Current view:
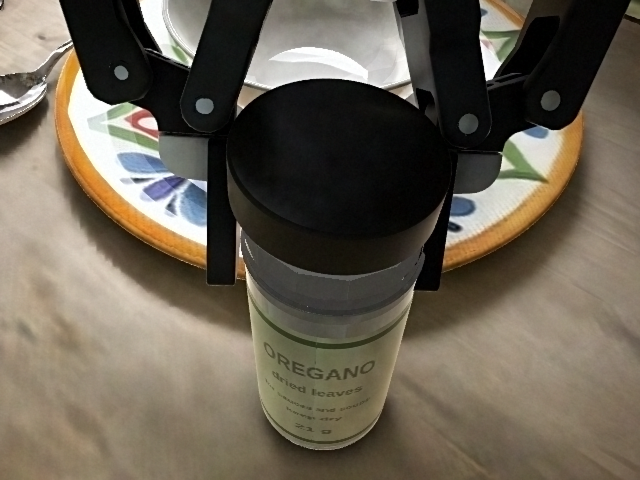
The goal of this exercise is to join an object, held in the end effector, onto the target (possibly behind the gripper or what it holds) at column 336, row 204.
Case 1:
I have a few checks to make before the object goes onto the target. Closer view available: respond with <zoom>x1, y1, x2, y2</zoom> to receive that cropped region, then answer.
<zoom>140, 40, 500, 400</zoom>
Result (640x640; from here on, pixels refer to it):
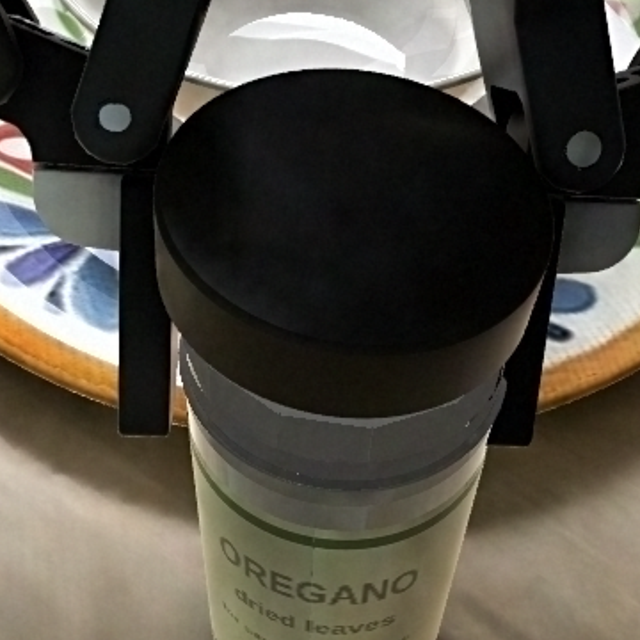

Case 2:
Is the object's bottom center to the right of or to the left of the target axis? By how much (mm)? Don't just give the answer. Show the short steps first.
Bottom at x=345, y=265, target at x=348, y=291
Gap along the axis ≈ 2.5 mm
Pushed straight on, it lands at x=344, y=278
Its miss has a component of 5.5 px left
Scale that way ≈ 7.38 px/mm
Offset = 5.5 / 7.38 = 0.7 mm
So: left, 0.7 mm

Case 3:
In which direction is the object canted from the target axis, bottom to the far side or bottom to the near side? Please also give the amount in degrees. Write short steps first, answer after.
Bottom at x=345, y=265
10 mm back along its center line: x=354, y=212
If it were straight, that would be at x=350, y=211
The difference has a component of 0.8 px to the near side
At about 5.48 px/mm, that's 0.8 / 5.48 = 0.1 mm
Its rear end leans asin(0.1 / 10) = 1° that way, so its bottom points to the far side
So: far side, 1 deg

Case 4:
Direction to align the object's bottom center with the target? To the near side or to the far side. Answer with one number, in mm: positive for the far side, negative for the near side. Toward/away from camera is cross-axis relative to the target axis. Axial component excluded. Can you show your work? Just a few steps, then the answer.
Bottom at x=345, y=265, target at x=348, y=291
Gap along the axis ≈ 2.5 mm
Pushed straight on, it lands at x=344, y=278
Its miss has a component of 13.0 px to the far side
Scale that way ≈ 5.46 px/mm
Offset = 13.0 / 5.46 = 2.4 mm
So: -2.4

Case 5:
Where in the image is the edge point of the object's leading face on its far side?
x=357, y=140

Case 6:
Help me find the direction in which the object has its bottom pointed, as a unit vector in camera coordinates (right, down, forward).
[-0.10, 0.61, 0.79]

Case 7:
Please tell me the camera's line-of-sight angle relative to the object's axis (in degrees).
43 deg

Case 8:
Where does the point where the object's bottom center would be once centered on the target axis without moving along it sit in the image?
x=350, y=279
